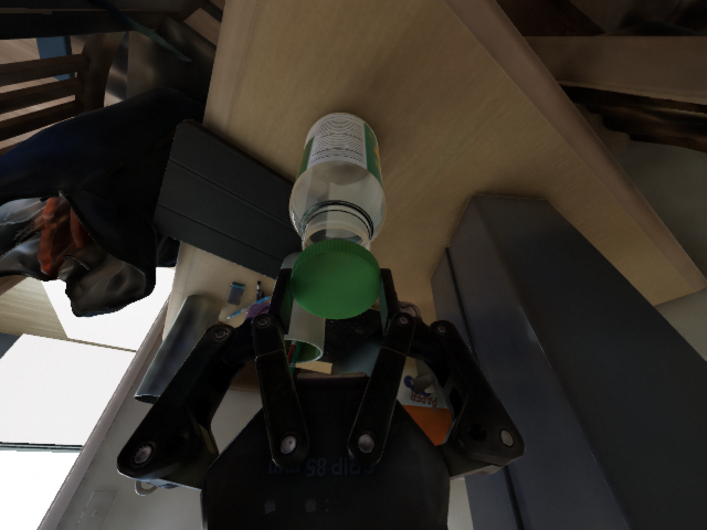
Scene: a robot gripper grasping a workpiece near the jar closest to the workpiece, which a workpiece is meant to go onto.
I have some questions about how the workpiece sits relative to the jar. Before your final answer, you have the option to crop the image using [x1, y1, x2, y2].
[250, 180, 400, 330]
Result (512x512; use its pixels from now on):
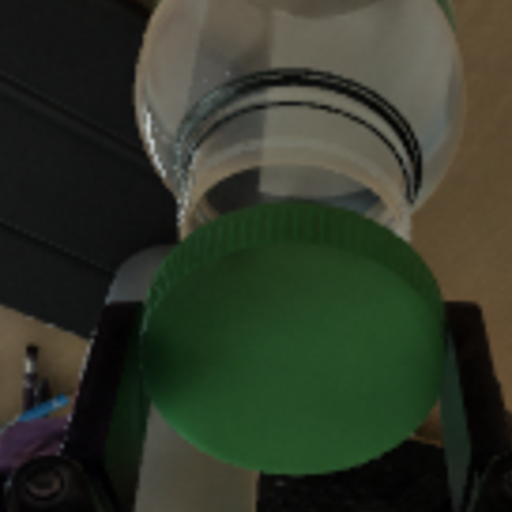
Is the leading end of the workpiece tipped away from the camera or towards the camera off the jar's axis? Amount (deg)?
away, 14 deg
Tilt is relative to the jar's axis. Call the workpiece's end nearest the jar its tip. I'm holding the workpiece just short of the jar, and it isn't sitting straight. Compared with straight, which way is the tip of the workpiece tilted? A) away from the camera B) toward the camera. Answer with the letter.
A
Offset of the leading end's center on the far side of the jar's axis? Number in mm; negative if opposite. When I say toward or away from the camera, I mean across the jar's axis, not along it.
3.6
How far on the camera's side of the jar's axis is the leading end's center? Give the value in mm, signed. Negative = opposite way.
-3.6
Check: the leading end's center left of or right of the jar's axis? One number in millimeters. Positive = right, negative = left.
1.5
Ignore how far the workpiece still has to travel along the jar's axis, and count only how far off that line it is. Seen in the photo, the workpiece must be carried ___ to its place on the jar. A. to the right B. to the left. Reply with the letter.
B
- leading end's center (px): [296, 332]
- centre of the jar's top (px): [293, 245]
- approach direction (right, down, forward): [0.00, -0.76, 0.65]
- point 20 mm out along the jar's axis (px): [289, 319]
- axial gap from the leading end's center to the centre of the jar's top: 20.2 mm
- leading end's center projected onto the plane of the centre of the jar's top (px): [300, 257]
